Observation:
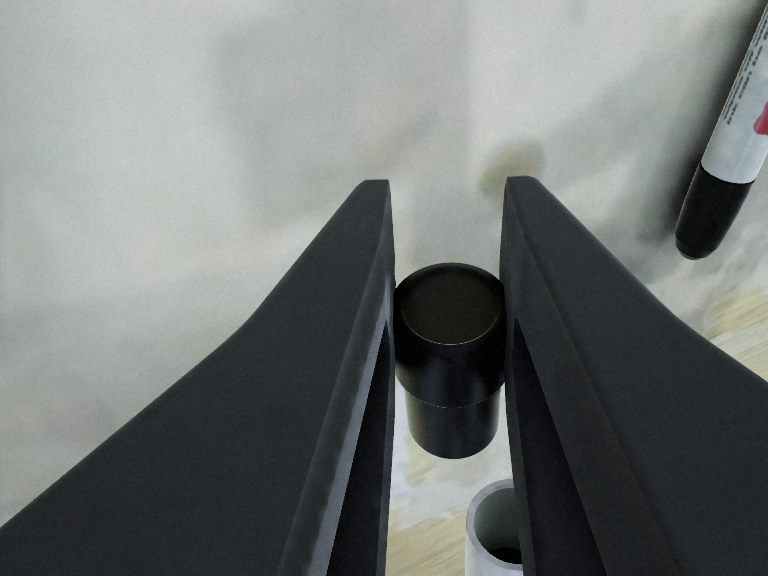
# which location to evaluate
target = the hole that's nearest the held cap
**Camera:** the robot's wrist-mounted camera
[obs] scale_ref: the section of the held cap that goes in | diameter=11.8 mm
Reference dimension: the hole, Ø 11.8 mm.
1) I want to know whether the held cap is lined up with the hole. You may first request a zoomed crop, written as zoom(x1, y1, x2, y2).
zoom(250, 156, 670, 576)
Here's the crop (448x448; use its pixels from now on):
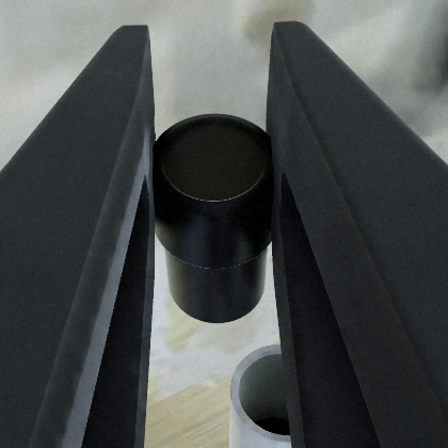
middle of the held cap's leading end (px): [216, 282]
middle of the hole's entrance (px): [284, 390]
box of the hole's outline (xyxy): [238, 350, 331, 434]
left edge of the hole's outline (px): [237, 386]
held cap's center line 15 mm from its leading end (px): [214, 210]
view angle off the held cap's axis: 31°
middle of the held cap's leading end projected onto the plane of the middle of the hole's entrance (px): [216, 354]
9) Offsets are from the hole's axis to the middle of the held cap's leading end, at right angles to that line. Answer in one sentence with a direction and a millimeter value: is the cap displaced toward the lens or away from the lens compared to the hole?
It is displaced 4 mm away from the lens.
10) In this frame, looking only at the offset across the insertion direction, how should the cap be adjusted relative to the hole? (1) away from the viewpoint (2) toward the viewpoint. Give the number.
2
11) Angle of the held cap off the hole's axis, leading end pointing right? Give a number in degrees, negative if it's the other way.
0
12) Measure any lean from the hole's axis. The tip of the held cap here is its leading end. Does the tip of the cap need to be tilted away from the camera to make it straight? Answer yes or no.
no
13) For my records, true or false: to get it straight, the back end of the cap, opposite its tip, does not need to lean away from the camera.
False
